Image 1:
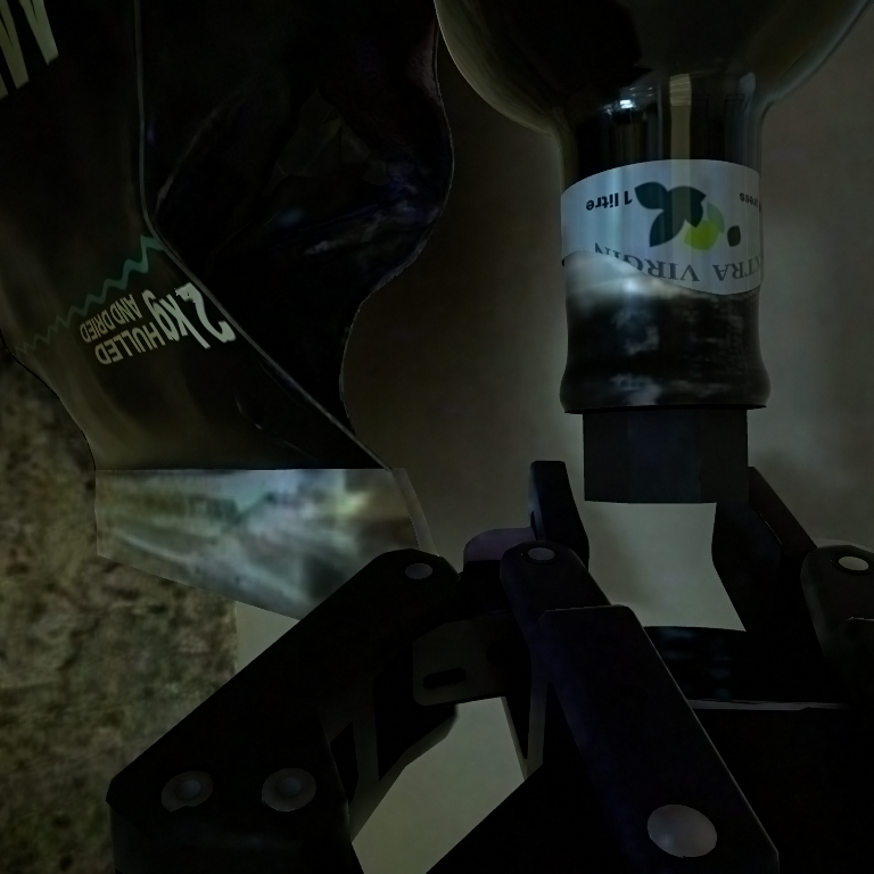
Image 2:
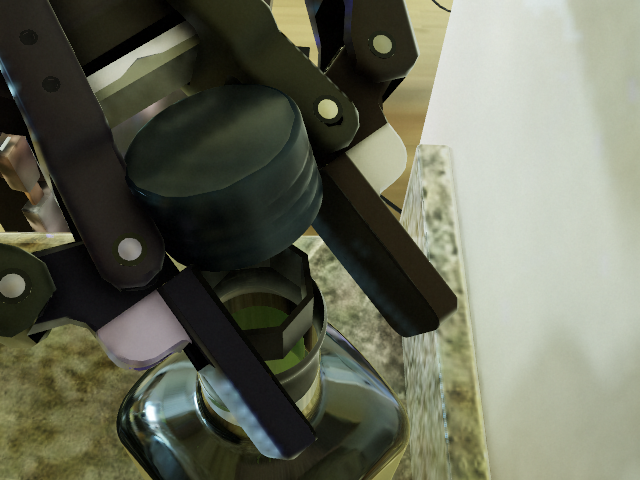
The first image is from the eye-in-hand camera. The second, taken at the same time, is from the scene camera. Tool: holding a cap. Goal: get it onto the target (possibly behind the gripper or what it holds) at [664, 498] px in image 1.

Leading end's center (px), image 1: (678, 642)
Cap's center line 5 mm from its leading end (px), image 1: (679, 675)
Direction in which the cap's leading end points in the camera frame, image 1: [0.06, -0.93, 0.36]
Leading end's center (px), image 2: (240, 208)
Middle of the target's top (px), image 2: (252, 281)
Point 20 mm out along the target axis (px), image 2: (248, 230)
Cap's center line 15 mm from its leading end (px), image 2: (214, 146)
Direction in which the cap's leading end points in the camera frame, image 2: [0.24, 0.69, 0.68]
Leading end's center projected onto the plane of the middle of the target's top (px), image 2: (246, 267)
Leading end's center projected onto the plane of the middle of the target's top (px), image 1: (675, 500)
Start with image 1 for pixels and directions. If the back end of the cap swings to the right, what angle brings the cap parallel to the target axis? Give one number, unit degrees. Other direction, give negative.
-1
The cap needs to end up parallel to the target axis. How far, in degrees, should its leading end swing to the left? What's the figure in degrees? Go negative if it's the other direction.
-1
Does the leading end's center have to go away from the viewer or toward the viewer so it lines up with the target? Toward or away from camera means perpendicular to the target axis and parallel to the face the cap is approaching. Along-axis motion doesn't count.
Away
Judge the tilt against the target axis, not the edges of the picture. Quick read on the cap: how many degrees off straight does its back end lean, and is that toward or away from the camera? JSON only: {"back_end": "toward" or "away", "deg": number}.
{"back_end": "toward", "deg": 21}
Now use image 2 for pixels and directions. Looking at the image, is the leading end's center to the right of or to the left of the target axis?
Left
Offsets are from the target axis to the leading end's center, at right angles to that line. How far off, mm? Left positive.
1.1 mm
